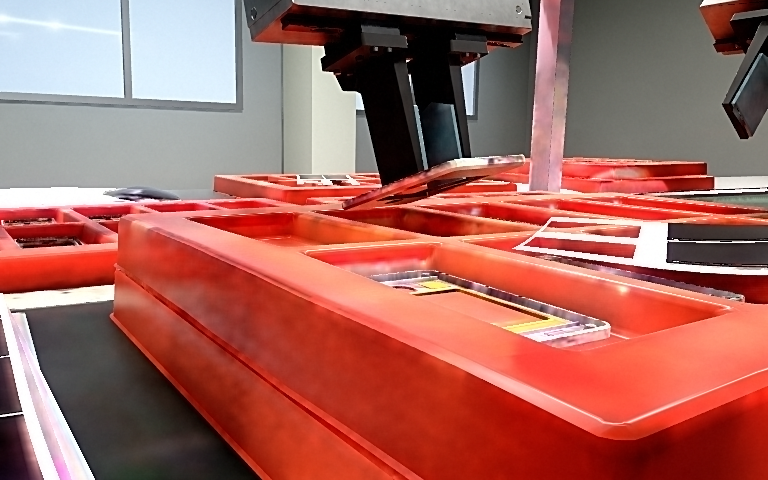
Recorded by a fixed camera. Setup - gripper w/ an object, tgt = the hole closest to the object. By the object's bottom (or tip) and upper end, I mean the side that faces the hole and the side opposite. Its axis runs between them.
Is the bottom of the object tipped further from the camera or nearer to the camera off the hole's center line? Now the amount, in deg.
11° nearer
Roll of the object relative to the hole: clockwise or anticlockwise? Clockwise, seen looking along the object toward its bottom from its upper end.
anticlockwise
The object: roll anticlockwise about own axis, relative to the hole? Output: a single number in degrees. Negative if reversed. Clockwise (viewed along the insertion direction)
3
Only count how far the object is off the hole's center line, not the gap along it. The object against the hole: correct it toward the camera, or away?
away
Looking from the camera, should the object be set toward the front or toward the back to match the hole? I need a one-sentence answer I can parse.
It should be set toward the back.
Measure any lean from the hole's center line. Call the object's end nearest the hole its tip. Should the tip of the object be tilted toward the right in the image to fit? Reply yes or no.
no
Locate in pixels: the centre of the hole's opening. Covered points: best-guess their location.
[415, 220]
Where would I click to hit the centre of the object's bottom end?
[428, 189]
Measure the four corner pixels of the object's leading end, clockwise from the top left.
[339, 211], [454, 170], [530, 163], [409, 203]
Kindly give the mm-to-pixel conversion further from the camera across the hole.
0.2
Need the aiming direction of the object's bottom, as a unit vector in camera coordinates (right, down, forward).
[0.19, 0.98, -0.06]
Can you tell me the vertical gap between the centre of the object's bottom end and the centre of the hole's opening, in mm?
18
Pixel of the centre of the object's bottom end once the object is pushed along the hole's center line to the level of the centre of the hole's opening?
[427, 225]
